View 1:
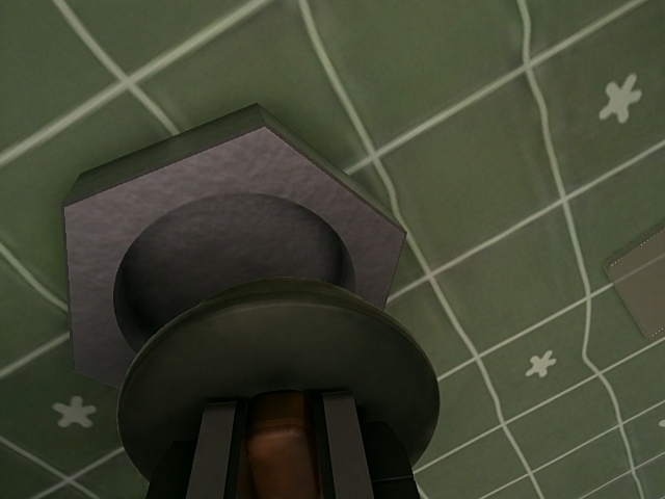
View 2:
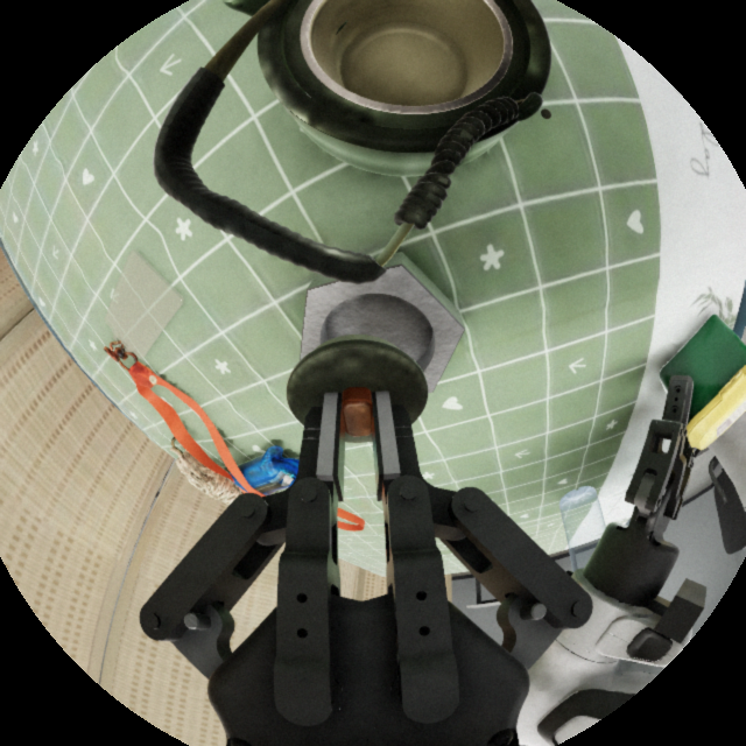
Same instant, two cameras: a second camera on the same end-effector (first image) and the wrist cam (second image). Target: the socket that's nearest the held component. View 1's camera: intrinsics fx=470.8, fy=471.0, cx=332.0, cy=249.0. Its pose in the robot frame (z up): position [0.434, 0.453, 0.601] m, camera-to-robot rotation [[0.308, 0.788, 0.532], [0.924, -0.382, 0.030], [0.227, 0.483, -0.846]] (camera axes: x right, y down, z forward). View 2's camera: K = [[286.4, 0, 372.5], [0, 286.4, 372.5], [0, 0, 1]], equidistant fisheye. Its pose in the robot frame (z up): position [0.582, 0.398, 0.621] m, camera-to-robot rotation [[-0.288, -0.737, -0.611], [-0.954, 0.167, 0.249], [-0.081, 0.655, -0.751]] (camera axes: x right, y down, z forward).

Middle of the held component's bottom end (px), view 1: (283, 374)
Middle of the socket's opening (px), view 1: (241, 302)
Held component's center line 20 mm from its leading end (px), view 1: (285, 457)
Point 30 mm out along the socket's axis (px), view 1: (251, 388)
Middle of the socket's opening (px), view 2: (377, 346)
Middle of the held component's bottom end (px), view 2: (357, 379)
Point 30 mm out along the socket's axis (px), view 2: (372, 386)
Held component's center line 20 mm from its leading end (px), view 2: (357, 413)
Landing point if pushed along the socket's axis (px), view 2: (363, 344)
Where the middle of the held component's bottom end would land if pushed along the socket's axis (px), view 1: (269, 300)
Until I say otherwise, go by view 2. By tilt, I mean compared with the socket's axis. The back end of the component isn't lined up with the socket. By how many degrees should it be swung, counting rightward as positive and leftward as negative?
-7°
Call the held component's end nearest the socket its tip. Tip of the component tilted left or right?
Left
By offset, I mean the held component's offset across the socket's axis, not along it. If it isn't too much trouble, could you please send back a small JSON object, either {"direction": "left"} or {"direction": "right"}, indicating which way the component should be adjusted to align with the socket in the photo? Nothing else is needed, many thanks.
{"direction": "right"}
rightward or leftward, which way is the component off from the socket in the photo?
leftward
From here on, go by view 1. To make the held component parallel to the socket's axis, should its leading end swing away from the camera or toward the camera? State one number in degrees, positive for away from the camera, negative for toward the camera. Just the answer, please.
-1
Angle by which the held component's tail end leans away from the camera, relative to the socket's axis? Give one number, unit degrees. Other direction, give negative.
-1
